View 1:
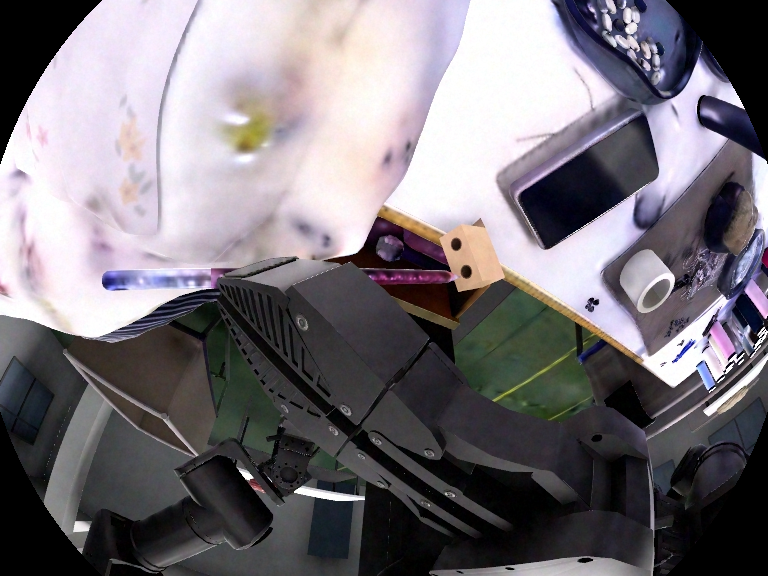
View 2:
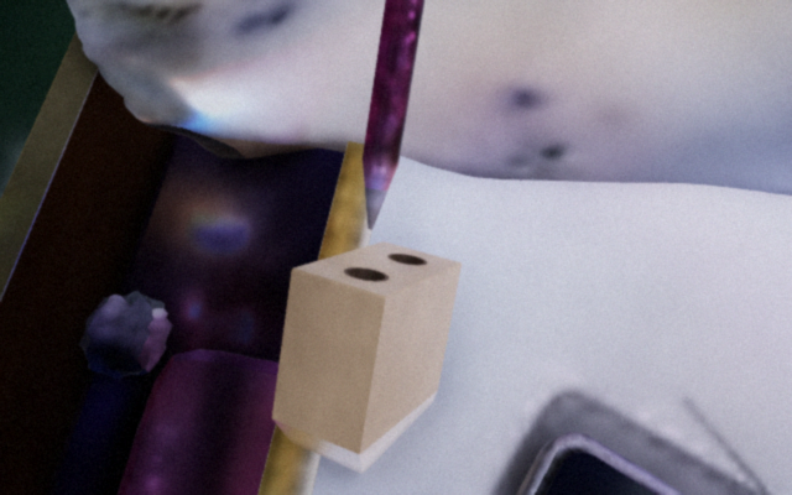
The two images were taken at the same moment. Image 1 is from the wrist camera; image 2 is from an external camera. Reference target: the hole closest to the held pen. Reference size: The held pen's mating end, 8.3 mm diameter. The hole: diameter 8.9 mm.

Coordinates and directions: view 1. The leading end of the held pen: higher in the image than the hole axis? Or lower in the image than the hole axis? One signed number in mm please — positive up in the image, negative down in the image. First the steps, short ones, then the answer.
Leading end at (460,276), hole at (466,271)
Gap along the axis ≈ 11.3 mm
Pushed straight in, it lands at (468,275)
Its miss has a component of 4.4 px down in the image
Scale that way ≈ 1.37 px/mm
Offset = 4.4 / 1.37 = 3.2 mm
So: -3.2
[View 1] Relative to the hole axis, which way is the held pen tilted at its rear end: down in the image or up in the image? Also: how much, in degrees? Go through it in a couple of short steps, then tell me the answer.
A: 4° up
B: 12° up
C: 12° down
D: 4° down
Leading end at (460,276)
50 mm back along its center line: (404,276)
If it were straight, that would be at (409,282)
The difference has a component of 6.4 px up in the image
At about 1.75 px/mm, that's 6.4 / 1.75 = 3.7 mm
Its rear end leans asin(3.7 / 50) = 4° that way, so its leading end points down in the image
So: A
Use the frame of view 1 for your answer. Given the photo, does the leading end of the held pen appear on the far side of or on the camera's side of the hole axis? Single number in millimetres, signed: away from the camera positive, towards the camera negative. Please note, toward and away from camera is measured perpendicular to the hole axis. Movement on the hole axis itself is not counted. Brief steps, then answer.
View 1: leading end at (460,276), hole at (466,271)
View 2: leading end at (370,229), hole at (366,274)
Let g be the gap along the axis, d the offset away from view 1's camera, and s the offset downward in view 1
s ≈ 3.2 mm
In view 1 it looks 4.6 mm out along the axis: 0.55 g + 0.83 d - 0.01 s = 4.6
In view 2 it looks 9.9 mm out along the axis: 0.96 g + 0.18 d - 0.2 s = 9.9
Solving: g = 11.3 mm, d = -1.9 mm
So: -1.9
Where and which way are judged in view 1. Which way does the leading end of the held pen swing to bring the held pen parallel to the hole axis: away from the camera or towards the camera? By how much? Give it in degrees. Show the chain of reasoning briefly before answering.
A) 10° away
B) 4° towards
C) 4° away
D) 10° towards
If it were straight, the held pen would be seen about 35° from end-on
It's seen about 39° from end-on
Its rear end leans 39 - 35 = 4° away from the camera, so its leading end points towards the camera
So: C
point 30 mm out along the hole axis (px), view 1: (441,274)
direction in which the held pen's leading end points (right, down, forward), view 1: [0.82, -0.02, 0.57]
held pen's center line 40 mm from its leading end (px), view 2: (398,44)
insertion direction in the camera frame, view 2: [-0.16, 0.96, 0.23]
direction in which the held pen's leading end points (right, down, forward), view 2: [-0.15, 0.98, 0.13]
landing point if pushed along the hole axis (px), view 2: (362,278)
